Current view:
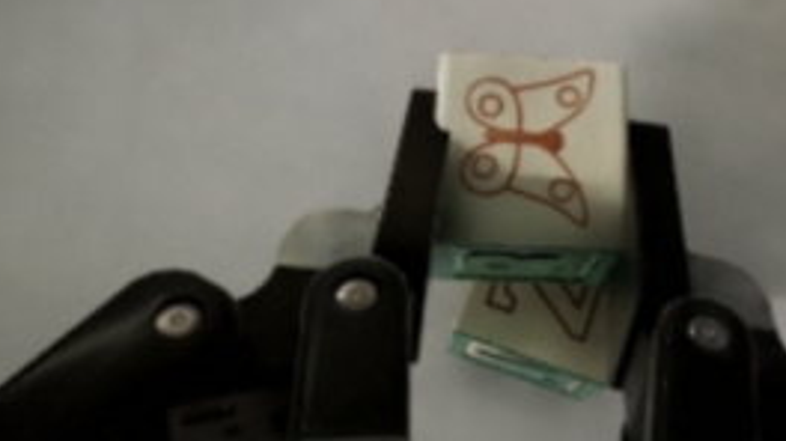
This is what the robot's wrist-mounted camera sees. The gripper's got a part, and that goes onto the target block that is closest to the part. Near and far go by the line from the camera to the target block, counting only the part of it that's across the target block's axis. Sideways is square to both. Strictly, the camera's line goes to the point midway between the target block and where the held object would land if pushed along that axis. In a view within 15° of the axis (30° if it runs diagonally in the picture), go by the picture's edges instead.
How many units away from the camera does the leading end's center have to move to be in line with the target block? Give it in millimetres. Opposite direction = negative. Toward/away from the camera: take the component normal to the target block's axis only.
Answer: -8.5
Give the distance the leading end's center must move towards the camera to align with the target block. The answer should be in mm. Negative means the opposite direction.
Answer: 8.5
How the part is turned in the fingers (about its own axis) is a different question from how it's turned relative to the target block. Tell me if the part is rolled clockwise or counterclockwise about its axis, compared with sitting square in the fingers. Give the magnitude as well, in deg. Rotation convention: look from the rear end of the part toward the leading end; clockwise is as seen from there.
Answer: 5 degrees counterclockwise
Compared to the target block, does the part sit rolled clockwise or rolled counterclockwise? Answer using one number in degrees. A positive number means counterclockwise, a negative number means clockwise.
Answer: 18
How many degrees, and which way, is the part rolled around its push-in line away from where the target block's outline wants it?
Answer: 18° counterclockwise.
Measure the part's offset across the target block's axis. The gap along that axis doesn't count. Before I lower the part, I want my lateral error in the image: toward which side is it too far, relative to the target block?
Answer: The left.
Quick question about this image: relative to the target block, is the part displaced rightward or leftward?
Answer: It's displaced leftward.
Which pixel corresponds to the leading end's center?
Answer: (517, 198)
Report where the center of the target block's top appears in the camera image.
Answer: (557, 276)
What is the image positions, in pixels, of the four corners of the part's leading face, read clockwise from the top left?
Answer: (439, 115), (597, 124), (598, 286), (428, 281)
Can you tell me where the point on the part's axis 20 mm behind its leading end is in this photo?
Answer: (528, 166)
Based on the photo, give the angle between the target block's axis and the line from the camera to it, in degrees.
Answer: 14
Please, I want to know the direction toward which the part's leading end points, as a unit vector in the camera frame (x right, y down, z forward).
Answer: [-0.15, 0.39, 0.91]
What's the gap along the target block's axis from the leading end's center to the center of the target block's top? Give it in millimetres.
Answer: Unclear from nearly end-on: about 0 to 9 mm. A look from the side would help.
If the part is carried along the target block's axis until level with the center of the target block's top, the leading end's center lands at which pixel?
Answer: (514, 207)
